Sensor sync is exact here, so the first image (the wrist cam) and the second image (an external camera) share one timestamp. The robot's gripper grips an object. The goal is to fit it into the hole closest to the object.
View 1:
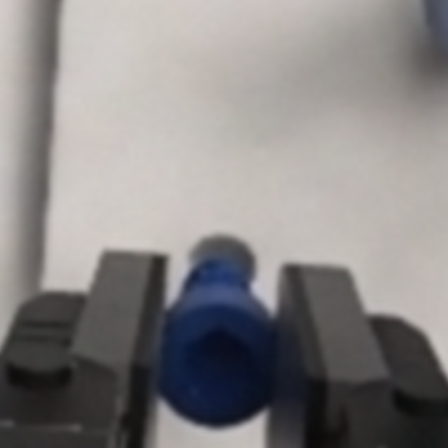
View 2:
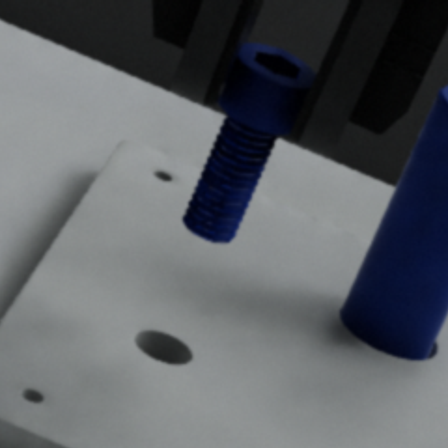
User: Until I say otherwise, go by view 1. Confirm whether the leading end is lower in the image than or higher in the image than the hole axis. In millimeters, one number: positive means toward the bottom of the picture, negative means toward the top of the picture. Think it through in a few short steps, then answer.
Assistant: Leading end at (216, 293), hole at (220, 269)
Gap along the axis ≈ 20.1 mm
Pushed straight in, it lands at (217, 258)
Its miss has a component of 11.6 px toward the top of the picture
Scale that way ≈ 7.57 px/mm
Offset = 11.6 / 7.57 = 1.5 mm
Answer: -1.5
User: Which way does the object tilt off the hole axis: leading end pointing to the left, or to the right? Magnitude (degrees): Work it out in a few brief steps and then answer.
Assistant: Leading end at (216, 293)
20 mm back along its center line: (217, 342)
If it were straight, that would be at (215, 337)
The difference has a component of 2.0 px to the right
At about 9.59 px/mm, that's 2.0 / 9.59 = 0.2 mm
Its rear end leans asin(0.2 / 20) = 1° that way, so its leading end points to the left
Answer: 1 degree left
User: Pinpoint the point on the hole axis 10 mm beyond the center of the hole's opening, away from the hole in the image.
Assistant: (220, 287)
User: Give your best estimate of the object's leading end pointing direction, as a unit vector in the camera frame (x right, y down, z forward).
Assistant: [0.01, -0.09, 1.00]
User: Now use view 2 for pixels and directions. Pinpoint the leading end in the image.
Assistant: (207, 229)
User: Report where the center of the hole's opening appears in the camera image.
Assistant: (163, 346)
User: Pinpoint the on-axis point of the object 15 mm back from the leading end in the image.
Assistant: (244, 143)
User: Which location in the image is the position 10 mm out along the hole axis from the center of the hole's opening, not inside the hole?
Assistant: (186, 291)
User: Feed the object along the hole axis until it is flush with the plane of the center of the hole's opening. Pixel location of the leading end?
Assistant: (162, 341)
